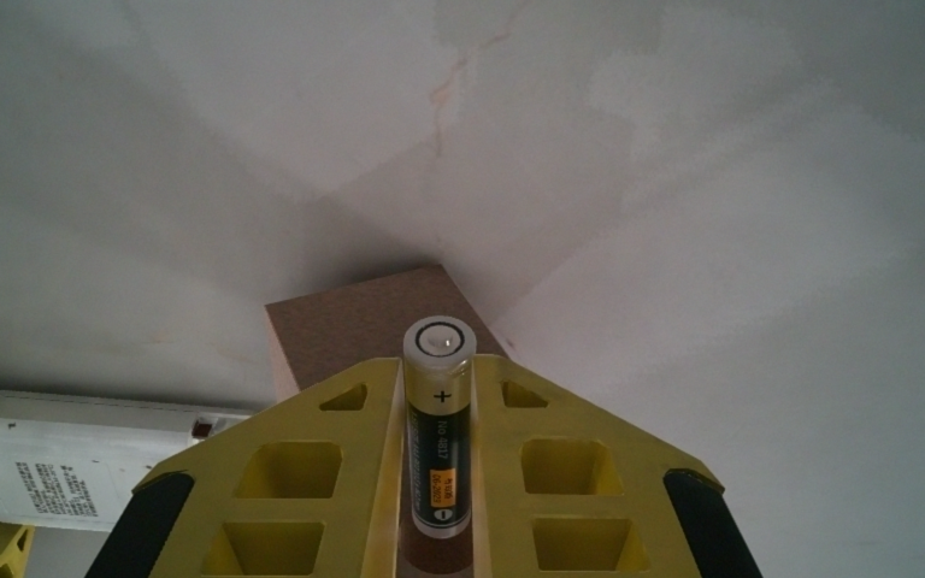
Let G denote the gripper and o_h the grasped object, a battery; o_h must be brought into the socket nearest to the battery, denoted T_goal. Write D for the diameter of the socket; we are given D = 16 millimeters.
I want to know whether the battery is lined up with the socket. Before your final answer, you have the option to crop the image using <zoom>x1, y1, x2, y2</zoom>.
<zoom>300, 308, 570, 578</zoom>
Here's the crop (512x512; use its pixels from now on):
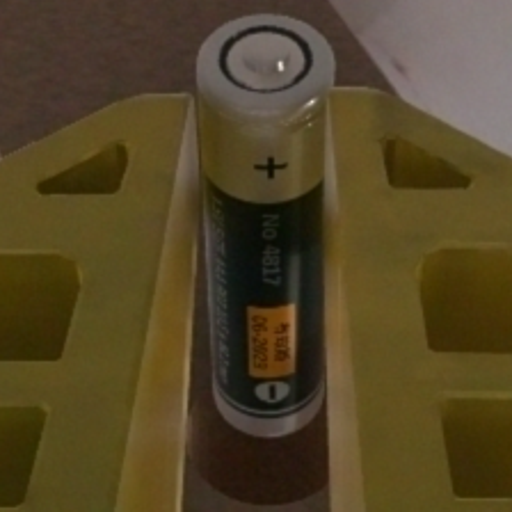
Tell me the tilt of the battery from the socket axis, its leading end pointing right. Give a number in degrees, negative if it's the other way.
2
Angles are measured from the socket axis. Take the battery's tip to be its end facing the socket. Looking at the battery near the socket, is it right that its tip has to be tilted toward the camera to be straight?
Yes
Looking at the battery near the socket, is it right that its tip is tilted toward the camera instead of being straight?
No
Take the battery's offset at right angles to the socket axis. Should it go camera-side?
No.
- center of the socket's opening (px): [268, 432]
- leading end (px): [269, 392]
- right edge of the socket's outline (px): [350, 435]
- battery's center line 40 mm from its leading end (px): [266, 91]
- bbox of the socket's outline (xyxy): [186, 365, 350, 505]
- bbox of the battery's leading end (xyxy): [213, 345, 324, 441]
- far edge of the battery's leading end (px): [270, 345]
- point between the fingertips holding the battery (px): [267, 107]
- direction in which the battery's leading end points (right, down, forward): [-0.01, 0.75, 0.66]
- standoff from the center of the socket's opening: 8.9 mm
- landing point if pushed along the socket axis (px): [267, 450]
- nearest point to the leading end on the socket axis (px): [270, 374]
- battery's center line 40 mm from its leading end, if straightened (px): [281, 66]
